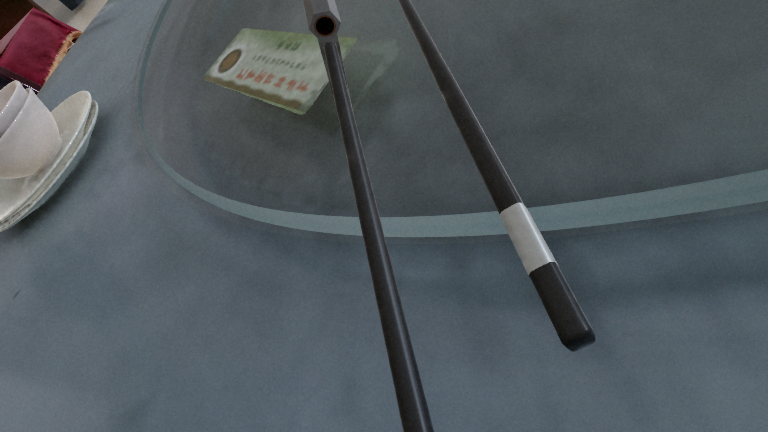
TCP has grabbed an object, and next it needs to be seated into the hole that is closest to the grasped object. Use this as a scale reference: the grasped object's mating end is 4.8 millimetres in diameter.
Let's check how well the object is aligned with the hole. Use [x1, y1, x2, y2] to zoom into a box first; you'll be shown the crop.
[270, 0, 410, 140]
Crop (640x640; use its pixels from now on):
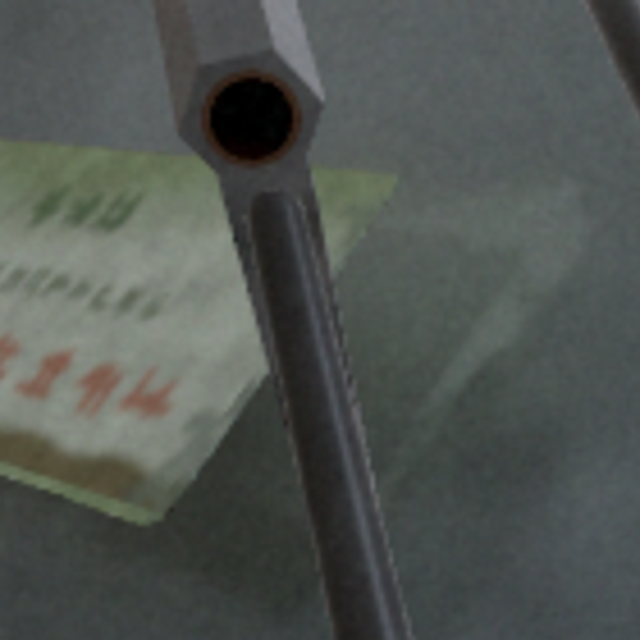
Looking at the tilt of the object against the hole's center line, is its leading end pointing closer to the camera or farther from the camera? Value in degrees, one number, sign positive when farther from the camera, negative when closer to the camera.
-12
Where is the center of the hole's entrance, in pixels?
[251, 119]
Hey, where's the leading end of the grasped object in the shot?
[272, 204]
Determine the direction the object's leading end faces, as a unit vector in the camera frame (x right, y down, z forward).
[-0.21, -0.84, 0.51]
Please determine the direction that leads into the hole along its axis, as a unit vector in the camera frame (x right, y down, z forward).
[-0.19, -0.71, 0.68]
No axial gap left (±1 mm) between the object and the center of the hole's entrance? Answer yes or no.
No
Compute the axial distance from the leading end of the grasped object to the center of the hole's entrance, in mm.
14.8
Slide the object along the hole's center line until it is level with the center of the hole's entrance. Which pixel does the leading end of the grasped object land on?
[251, 115]
